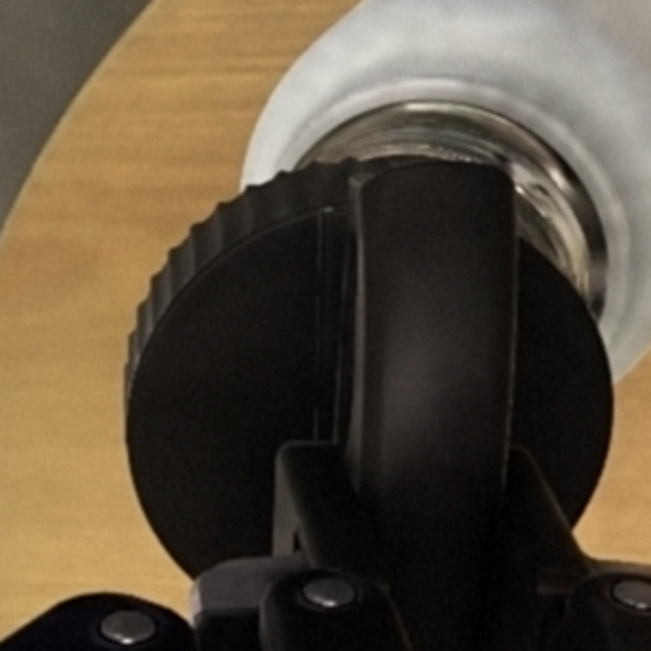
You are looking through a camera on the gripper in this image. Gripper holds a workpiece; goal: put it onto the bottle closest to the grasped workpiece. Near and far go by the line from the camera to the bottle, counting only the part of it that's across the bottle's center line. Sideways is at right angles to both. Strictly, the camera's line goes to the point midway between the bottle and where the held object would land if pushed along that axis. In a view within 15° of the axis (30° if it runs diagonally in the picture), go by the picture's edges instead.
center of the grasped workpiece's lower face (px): (352, 380)
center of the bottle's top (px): (412, 303)
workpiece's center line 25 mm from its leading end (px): (375, 451)
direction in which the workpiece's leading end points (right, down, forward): [-0.03, -0.45, 0.89]
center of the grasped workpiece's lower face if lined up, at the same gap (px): (348, 413)
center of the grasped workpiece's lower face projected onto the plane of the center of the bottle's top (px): (416, 274)

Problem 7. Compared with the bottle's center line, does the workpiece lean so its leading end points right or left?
left

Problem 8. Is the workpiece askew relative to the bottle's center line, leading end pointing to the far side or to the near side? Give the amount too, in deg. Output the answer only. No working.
14° to the far side

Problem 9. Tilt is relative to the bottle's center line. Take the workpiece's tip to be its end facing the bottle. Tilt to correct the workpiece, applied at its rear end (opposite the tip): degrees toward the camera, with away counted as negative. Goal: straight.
-14°

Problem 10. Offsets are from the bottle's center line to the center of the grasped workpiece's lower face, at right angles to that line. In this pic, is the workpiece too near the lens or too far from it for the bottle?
Too near
